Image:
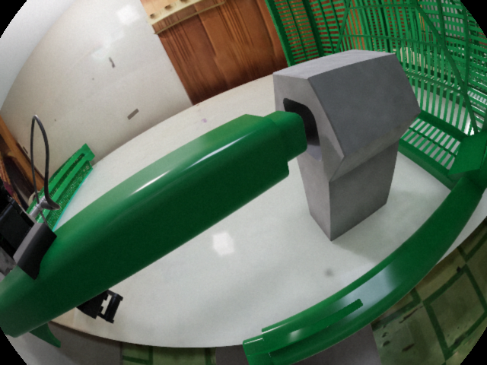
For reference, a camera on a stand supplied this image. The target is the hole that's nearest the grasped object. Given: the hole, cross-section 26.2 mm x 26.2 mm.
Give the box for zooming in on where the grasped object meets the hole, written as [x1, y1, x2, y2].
[130, 0, 420, 290]
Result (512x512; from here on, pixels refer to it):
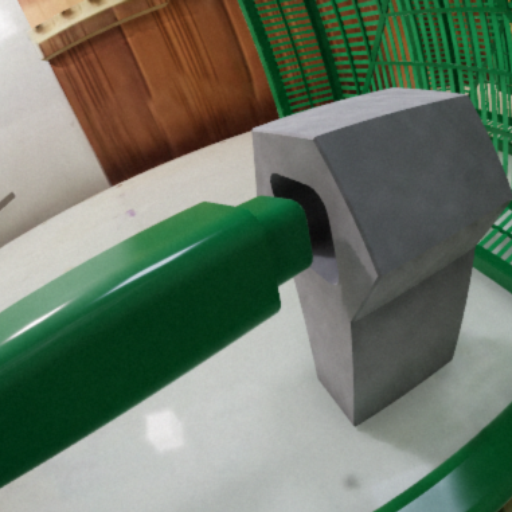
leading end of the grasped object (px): (285, 229)
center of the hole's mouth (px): (303, 227)
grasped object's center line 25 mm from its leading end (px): (193, 280)
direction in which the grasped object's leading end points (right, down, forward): [0.82, -0.51, 0.27]
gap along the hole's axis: 6.7 mm
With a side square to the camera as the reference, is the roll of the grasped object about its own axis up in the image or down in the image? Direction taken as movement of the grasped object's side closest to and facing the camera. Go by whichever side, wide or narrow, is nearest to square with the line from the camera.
down
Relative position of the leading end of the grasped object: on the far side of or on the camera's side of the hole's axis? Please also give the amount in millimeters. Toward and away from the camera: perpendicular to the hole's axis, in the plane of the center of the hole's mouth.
5.9 mm to the camera's side
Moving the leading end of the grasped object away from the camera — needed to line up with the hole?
yes
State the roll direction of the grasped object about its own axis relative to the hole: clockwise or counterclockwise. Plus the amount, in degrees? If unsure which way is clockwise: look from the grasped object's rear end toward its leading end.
2.2 degrees counterclockwise
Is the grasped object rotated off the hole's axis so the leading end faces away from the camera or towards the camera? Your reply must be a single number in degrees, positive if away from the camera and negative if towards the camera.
16.1
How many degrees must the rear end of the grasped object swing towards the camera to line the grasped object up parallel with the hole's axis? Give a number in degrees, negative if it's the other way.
-16.1
